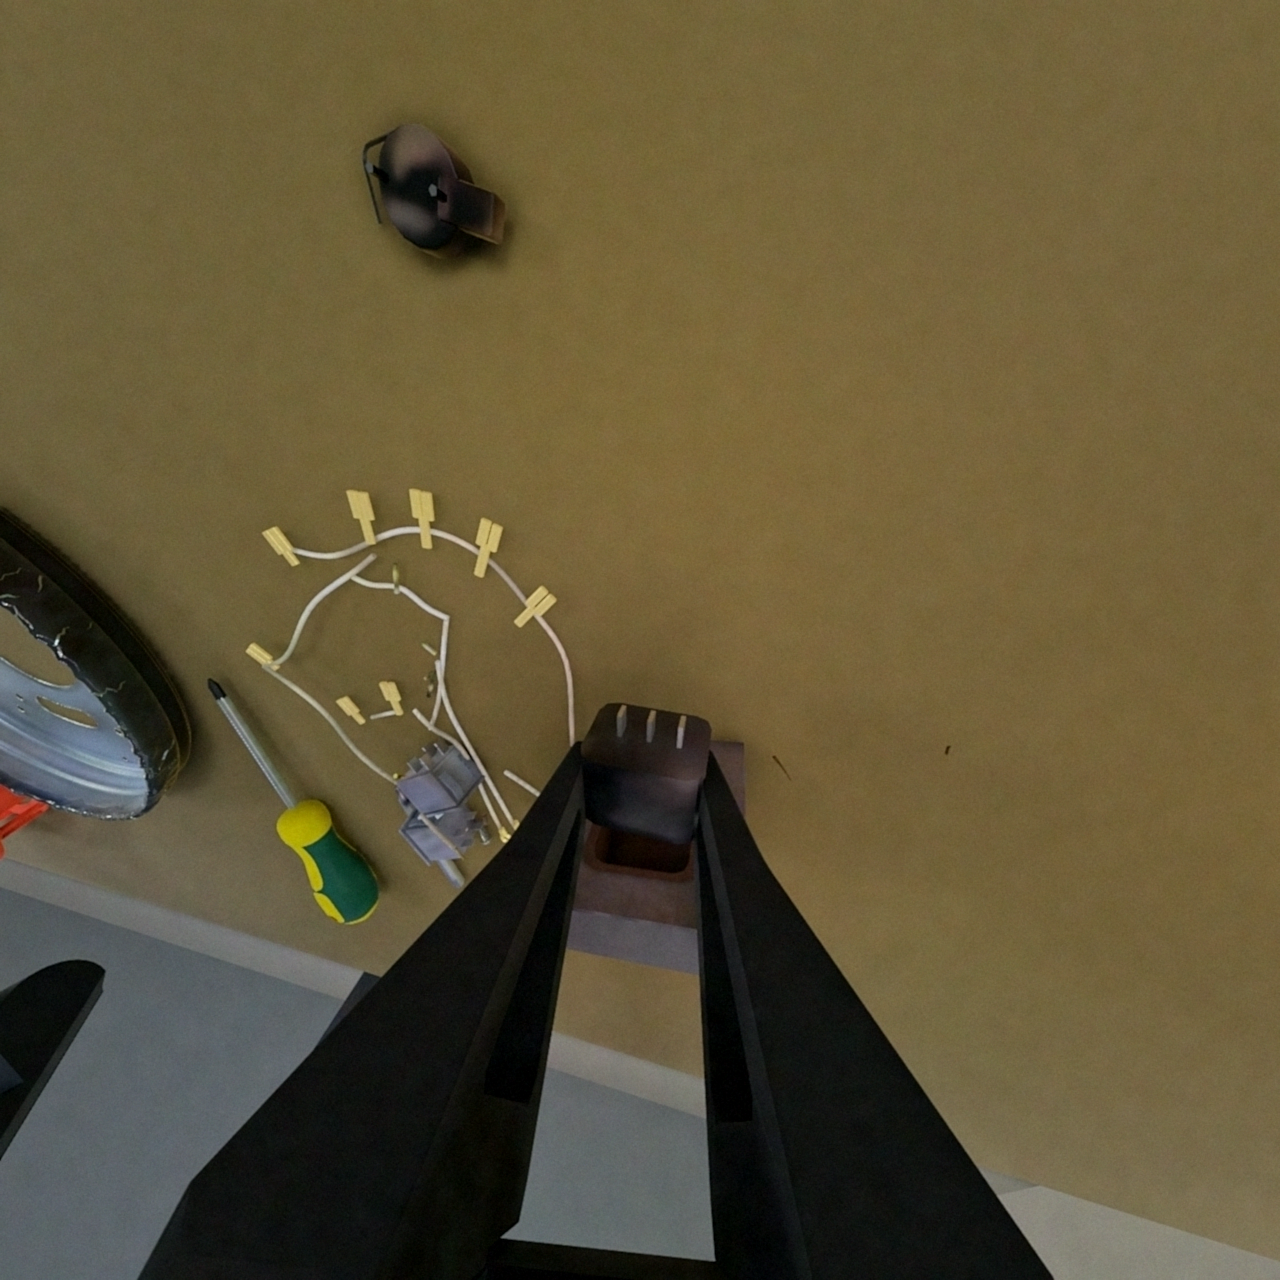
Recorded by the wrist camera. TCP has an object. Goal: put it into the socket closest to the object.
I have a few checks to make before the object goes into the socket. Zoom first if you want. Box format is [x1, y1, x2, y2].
[380, 620, 810, 1050]
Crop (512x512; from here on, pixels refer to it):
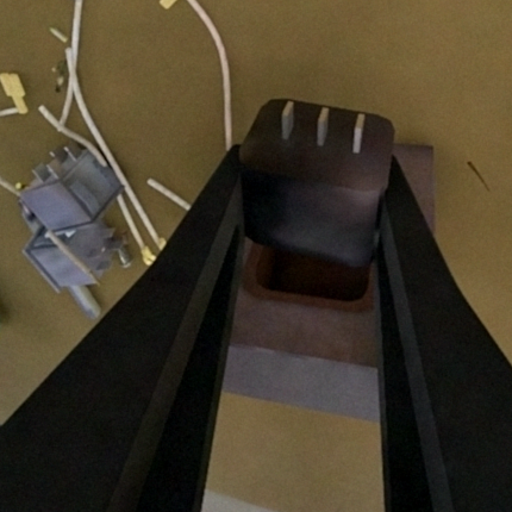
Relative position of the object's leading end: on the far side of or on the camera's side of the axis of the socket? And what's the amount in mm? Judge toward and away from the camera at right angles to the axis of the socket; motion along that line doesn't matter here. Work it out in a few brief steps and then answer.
Leading end at [316, 212], socket at [315, 254]
Gap along the axis ≈ 36.1 mm
Pushed straight in, it lands at [326, 308]
Its miss has a component of 54.7 px towards the camera
Scale that way ≈ 3.56 px/mm
Offset = 54.7 / 3.56 = 15.4 mm
=> Camera's side, 15.4 mm
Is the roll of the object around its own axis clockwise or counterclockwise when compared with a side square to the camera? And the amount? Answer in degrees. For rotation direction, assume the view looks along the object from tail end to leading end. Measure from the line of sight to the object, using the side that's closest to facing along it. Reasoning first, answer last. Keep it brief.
Across its leading end, its midline runs from [254, 199] to [381, 226]
Square to the camera, that would run from [251, 209] to [381, 215]
So it's rolled about 11° clockwise
=> Clockwise, 11°
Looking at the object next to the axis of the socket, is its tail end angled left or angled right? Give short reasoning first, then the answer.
Leading end at [316, 212]
20 mm back along its center line: [319, 143]
If it were straight, that would be at [309, 144]
The difference has a component of 9.9 px right
At about 5.09 px/mm, that's 9.9 / 5.09 = 1.9 mm
Its tail end leans asin(1.9 / 20) = 5° that way, so its leading end points left
=> Right
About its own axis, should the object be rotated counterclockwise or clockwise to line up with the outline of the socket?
Counterclockwise
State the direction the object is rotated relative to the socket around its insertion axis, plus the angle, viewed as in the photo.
clockwise, 3°
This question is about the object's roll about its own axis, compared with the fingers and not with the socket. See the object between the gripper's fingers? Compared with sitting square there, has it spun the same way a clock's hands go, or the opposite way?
It has spun the same way as a clock's hands, by 11°.
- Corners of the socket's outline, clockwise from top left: [273, 213], [374, 225], [366, 304], [250, 287]
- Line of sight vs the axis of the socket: 35°
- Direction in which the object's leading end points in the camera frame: [-0.02, 0.87, 0.50]
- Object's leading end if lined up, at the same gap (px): [304, 161]
